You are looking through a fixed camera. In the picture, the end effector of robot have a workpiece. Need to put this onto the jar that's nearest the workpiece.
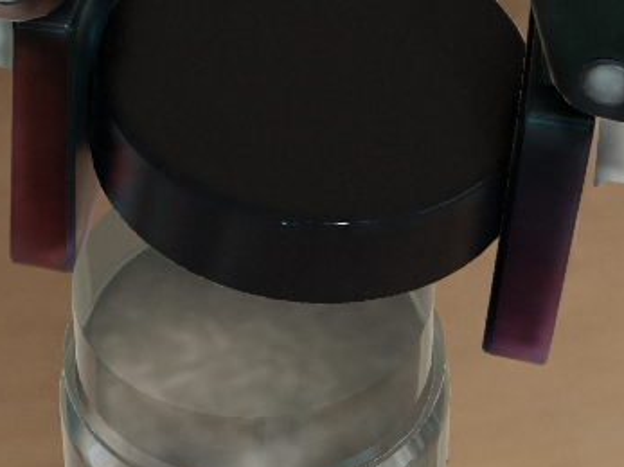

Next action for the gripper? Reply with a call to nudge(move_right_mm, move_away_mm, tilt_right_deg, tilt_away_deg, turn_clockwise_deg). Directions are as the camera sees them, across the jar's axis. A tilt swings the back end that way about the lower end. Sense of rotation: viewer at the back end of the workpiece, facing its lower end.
nudge(-5.6, -12.9, -5, 0, 0)
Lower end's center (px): (308, 148)
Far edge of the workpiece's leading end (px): (305, 1)
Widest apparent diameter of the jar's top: 364 px
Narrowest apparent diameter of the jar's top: 259 px
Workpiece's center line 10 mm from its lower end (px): (317, 72)
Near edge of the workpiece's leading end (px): (310, 306)
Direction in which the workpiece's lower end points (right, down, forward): [-0.08, 0.62, 0.78]
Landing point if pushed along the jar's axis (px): (308, 190)
